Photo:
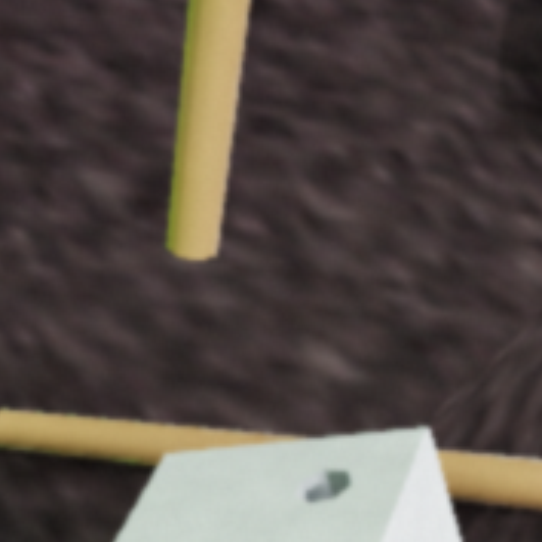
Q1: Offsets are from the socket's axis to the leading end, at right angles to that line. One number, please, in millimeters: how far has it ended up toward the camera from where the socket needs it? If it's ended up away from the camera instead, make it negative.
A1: -5.0 mm

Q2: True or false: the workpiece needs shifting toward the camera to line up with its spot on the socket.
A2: True

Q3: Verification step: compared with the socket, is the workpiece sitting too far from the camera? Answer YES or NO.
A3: YES

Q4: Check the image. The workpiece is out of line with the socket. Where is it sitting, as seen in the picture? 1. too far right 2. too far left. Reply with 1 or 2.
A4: 2

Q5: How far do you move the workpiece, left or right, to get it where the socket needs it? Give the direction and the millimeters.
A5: 4.7 mm right

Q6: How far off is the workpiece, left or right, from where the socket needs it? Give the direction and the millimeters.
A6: 4.7 mm left

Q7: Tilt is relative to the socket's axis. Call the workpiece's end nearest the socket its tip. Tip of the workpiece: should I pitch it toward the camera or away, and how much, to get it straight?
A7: Toward, 6°

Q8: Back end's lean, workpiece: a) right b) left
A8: a
